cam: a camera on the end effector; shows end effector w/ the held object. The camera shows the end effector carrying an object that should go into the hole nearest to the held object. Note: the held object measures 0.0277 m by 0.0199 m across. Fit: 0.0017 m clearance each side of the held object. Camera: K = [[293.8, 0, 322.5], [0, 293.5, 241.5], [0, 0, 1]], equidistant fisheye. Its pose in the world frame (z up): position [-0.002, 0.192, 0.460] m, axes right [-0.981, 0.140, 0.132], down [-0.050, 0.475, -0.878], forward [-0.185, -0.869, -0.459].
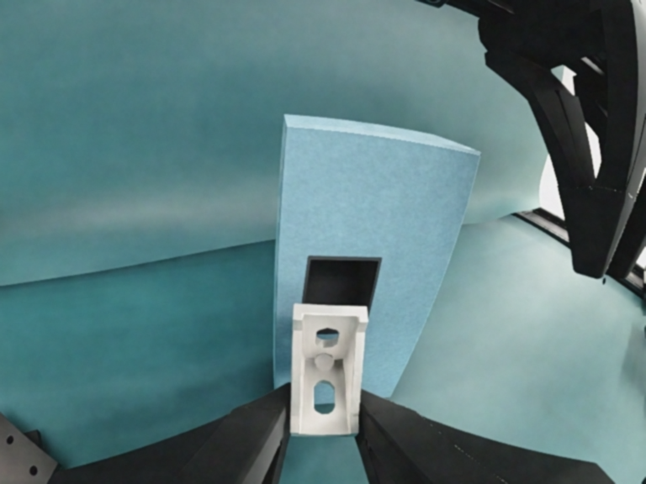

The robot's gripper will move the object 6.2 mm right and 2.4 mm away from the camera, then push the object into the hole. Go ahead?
Not yet. Tilt the object's back end 10 degrees right and 10 degrees toward the camera, pivoting on its leading end. Roll it 4 degrees clockwise, as seen from its back end. Then make that move, and guide it straight in.

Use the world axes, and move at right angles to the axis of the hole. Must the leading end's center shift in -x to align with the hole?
yes

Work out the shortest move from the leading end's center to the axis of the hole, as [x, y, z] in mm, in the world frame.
[-6.7, 0.0, -0.2]

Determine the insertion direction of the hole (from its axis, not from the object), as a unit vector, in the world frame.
[0.00, -1.00, 0.00]
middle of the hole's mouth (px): (338, 299)
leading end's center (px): (326, 333)
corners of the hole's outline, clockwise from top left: (308, 259), (380, 260), (362, 330), (301, 332)
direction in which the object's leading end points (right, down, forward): [0.00, -0.65, 0.76]
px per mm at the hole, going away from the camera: 2.2
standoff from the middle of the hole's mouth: 16.1 mm
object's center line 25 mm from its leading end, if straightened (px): (342, 407)
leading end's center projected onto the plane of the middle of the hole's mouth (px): (319, 298)
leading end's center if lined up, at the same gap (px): (348, 333)
